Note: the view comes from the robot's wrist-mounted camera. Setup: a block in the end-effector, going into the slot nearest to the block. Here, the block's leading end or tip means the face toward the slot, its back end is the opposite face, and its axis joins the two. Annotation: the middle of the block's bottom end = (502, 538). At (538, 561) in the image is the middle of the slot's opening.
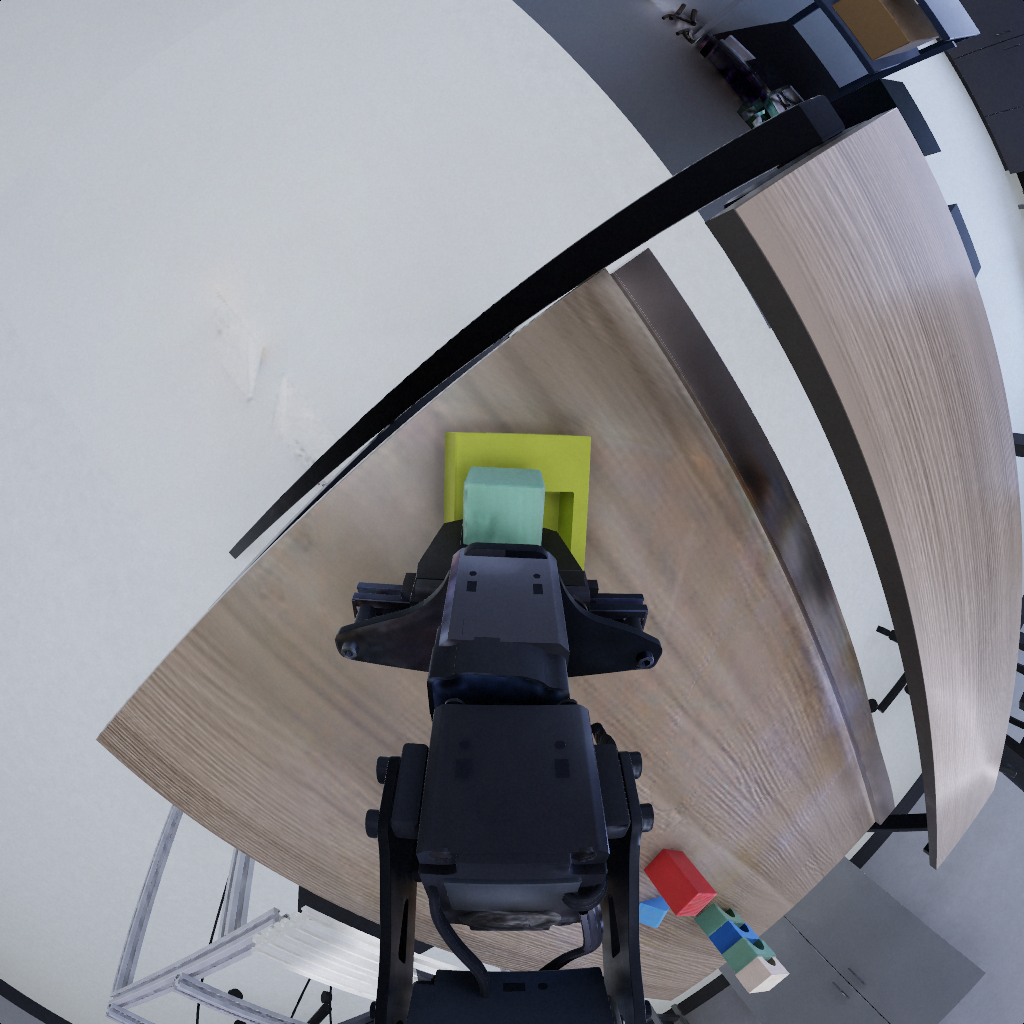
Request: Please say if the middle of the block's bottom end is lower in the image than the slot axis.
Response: no

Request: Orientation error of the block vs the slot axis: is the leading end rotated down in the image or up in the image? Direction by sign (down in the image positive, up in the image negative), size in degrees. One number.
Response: -6

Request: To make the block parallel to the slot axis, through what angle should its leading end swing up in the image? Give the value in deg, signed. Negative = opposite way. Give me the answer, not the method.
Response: -6

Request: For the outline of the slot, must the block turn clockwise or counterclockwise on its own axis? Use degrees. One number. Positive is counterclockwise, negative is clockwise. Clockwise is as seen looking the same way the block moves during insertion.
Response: 0

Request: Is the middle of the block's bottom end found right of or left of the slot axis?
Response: left

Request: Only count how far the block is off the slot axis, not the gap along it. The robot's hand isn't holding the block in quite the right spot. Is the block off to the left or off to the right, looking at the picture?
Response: It's off to the left.

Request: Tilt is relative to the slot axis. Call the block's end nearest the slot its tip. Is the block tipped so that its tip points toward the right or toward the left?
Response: Its tip points toward the right.

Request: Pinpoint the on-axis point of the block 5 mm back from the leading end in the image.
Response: (502, 542)

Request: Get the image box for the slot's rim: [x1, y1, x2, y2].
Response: [503, 491, 574, 628]

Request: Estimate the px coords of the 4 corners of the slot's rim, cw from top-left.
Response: (507, 491), (574, 491), (566, 622), (503, 628)

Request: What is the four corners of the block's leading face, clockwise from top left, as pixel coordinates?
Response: (470, 465), (541, 468), (532, 604), (467, 601)

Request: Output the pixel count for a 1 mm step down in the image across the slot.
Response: 2.1

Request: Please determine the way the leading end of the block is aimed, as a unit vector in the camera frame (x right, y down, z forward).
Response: [-0.01, -0.29, 0.96]

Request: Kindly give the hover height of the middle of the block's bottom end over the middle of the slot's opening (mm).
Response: 9.7 mm

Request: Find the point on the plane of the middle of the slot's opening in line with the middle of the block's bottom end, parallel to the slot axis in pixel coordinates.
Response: (496, 533)

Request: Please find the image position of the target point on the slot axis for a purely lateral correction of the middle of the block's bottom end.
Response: (545, 566)
